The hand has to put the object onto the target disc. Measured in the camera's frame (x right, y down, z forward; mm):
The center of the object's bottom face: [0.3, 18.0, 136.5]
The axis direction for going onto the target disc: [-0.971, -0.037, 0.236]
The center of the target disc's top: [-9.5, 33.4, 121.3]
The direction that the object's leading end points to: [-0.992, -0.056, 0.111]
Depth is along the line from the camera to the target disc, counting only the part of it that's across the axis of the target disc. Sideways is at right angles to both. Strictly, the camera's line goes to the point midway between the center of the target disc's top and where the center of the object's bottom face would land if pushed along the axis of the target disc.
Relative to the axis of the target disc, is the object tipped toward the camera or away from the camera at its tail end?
away
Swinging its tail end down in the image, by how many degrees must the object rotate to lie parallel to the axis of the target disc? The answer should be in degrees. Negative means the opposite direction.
0
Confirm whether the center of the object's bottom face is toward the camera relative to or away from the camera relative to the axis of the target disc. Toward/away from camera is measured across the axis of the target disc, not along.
away
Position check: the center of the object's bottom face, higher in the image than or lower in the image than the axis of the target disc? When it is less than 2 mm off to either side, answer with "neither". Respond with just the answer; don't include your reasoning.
higher
